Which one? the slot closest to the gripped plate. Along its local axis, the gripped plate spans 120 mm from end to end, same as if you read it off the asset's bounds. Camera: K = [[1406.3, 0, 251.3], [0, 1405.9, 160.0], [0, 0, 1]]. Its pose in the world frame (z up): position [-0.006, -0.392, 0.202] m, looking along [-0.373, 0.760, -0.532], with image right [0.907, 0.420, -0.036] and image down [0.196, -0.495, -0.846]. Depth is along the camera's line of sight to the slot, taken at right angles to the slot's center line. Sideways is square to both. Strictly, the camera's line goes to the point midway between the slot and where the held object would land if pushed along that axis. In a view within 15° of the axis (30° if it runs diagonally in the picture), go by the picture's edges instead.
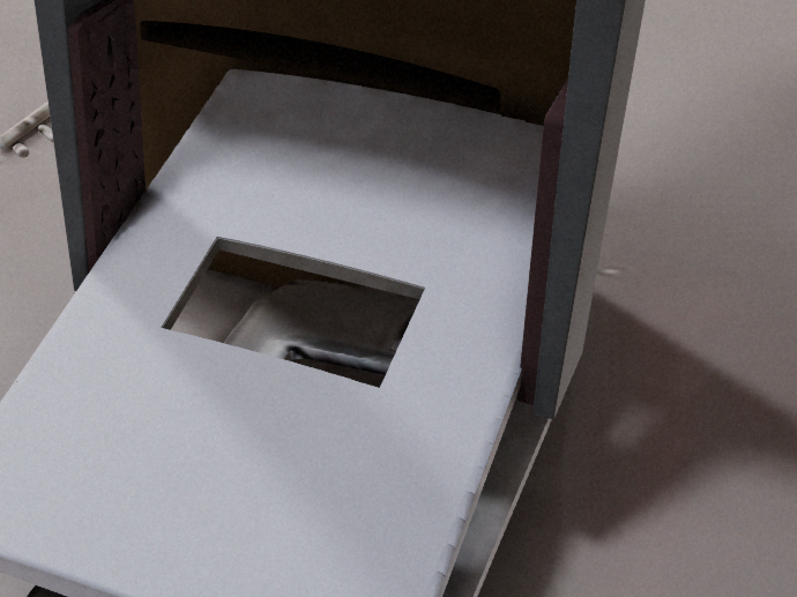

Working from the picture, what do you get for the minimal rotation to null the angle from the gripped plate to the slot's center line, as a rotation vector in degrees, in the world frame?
[-11, 0, 0]
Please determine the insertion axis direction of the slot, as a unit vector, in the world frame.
[0.00, 1.00, 0.00]
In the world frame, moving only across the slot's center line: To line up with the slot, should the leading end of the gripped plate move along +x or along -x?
-x
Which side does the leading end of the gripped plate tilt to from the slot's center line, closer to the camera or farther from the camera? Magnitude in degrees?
closer, 9°
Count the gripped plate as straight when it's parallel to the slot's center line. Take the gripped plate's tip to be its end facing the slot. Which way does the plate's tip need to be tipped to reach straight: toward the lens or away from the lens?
Away from the lens, by 9°.
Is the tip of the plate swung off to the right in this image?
No.
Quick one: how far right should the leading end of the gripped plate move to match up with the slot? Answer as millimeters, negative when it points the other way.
-21.6
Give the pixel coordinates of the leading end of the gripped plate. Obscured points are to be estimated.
(408, 104)
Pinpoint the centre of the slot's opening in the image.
(311, 57)
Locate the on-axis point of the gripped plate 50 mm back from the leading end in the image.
(315, 277)
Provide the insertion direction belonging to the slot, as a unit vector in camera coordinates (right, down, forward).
[0.42, -0.50, 0.76]
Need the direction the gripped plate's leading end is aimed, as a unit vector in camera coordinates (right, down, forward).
[0.40, -0.64, 0.65]
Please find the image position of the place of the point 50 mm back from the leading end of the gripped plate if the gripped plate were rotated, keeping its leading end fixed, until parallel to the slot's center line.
(312, 237)
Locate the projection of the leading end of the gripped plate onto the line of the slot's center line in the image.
(304, 64)
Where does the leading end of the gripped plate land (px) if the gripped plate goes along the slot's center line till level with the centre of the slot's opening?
(414, 96)
